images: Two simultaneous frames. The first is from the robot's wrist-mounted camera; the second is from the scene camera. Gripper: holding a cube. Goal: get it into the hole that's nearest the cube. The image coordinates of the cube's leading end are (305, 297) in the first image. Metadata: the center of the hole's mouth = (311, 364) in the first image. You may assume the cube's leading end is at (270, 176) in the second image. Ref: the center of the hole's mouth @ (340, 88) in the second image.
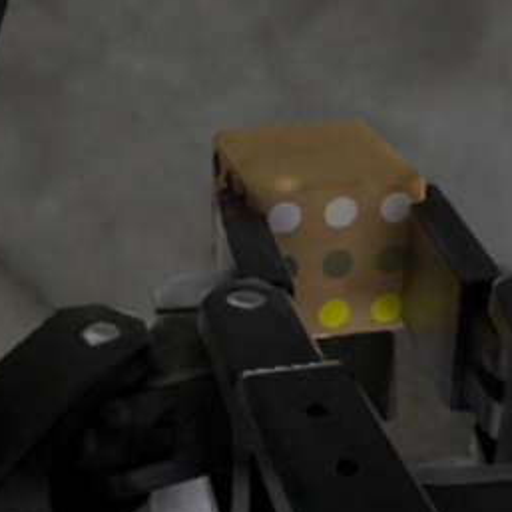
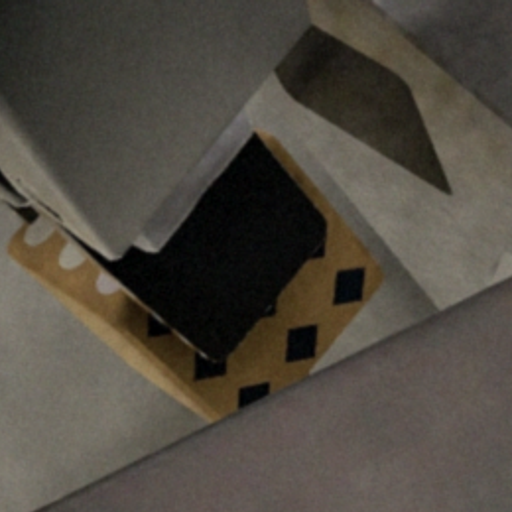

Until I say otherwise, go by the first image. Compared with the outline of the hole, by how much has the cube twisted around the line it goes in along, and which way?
Anticlockwise, 21.6°.
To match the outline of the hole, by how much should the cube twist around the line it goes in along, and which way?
Clockwise, 21.6°.
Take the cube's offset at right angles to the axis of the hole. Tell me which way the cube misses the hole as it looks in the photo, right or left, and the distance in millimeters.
Left, 1.8 millimeters
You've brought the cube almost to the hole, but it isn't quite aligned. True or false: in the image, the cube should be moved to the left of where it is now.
False
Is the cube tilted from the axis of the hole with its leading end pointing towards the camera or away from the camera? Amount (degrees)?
1.3° away
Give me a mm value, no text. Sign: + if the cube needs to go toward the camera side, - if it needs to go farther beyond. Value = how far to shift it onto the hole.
-2.3
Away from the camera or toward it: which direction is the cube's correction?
Away from the camera.
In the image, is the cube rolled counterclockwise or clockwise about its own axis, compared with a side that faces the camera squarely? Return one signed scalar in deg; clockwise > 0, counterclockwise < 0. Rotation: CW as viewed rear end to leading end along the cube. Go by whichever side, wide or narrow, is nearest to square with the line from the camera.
-19.5
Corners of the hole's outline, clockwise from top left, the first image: (239, 316), (394, 330), (397, 422), (217, 403)
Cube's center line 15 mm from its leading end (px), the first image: (308, 224)
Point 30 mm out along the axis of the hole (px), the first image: (319, 221)
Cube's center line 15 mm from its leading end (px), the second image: (195, 265)
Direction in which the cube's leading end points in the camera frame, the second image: [0.63, -0.76, 0.14]
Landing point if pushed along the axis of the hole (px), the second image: (346, 85)
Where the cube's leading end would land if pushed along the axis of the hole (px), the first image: (301, 370)
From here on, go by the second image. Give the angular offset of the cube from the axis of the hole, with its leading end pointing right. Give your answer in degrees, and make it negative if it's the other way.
0.7
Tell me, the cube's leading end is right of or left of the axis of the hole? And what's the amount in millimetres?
0.3 mm right
